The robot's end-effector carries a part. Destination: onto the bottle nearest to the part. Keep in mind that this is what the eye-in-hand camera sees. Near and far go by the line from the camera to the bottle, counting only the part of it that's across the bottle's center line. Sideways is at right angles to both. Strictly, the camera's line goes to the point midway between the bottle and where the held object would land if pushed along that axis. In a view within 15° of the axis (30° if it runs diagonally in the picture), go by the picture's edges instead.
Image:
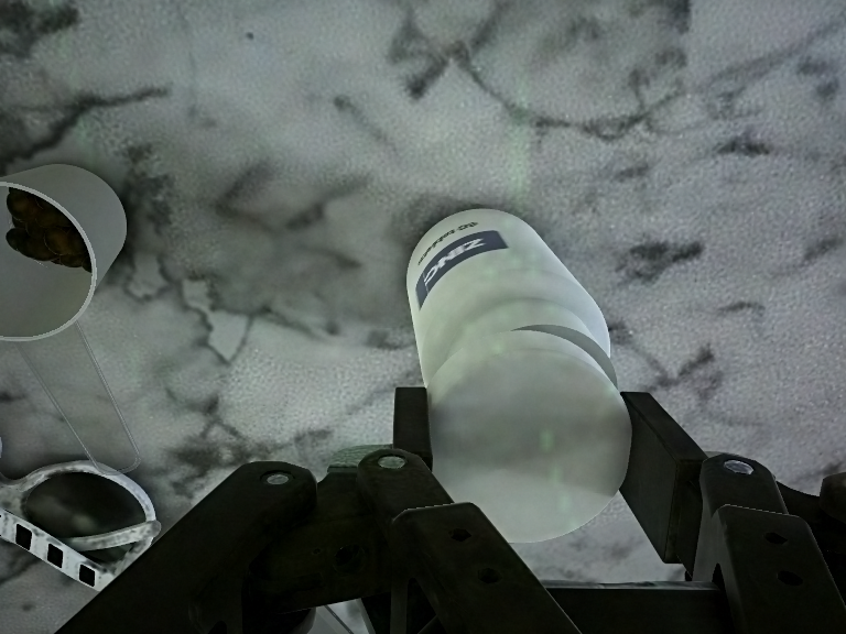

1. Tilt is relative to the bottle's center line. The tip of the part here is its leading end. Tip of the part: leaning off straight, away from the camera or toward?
Away
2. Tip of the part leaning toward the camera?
No
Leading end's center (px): (517, 425)
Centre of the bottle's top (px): (536, 401)
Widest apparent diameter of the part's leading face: 201 px
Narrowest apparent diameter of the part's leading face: 181 px
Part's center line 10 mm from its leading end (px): (524, 444)
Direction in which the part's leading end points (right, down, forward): [-0.04, -0.28, 0.96]
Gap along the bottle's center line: 8.1 mm
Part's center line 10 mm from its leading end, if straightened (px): (526, 448)
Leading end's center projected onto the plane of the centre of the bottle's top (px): (510, 408)
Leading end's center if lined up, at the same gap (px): (544, 417)
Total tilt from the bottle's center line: 6°
